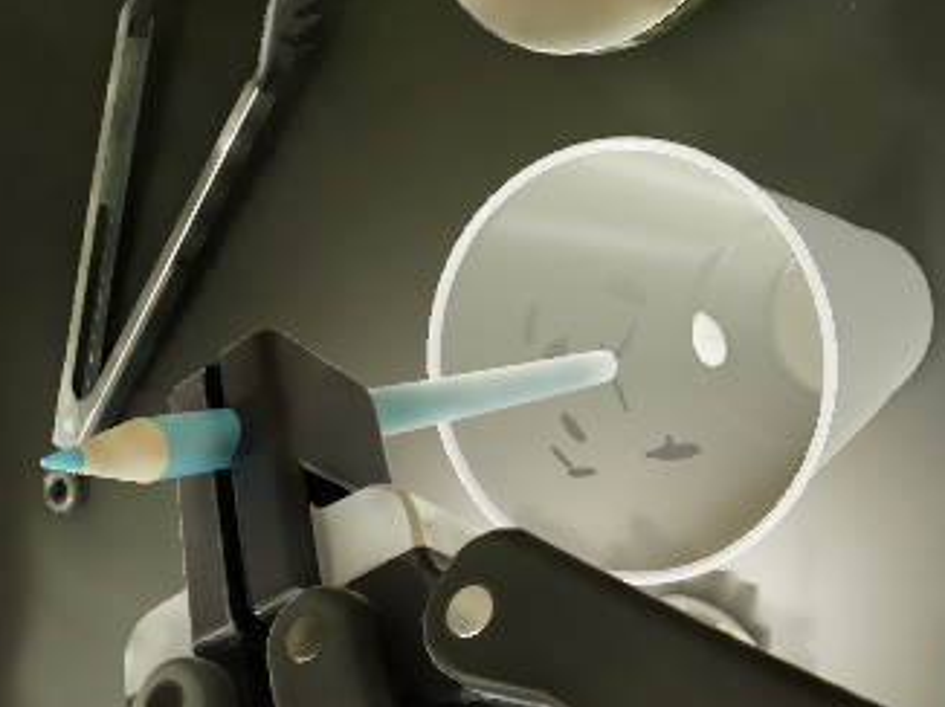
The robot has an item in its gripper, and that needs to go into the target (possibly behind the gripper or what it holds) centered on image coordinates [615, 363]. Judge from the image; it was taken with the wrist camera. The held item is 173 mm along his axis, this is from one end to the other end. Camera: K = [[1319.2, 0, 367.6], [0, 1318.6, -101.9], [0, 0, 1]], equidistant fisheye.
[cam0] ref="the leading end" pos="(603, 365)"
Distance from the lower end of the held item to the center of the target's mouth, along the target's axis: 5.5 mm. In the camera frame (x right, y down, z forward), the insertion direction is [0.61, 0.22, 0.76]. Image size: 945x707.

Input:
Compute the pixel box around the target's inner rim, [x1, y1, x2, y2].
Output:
[435, 148, 824, 572]
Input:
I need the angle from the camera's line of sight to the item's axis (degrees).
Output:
17.4
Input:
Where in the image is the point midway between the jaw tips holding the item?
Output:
(275, 389)
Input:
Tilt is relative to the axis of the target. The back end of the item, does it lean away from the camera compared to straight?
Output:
No
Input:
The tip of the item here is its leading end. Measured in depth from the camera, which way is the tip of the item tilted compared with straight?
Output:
Away from the camera
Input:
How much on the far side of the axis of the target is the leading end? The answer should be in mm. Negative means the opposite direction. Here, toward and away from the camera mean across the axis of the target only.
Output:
0.1
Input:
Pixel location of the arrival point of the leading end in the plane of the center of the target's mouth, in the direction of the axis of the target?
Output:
(614, 363)
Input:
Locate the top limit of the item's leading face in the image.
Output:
(600, 350)
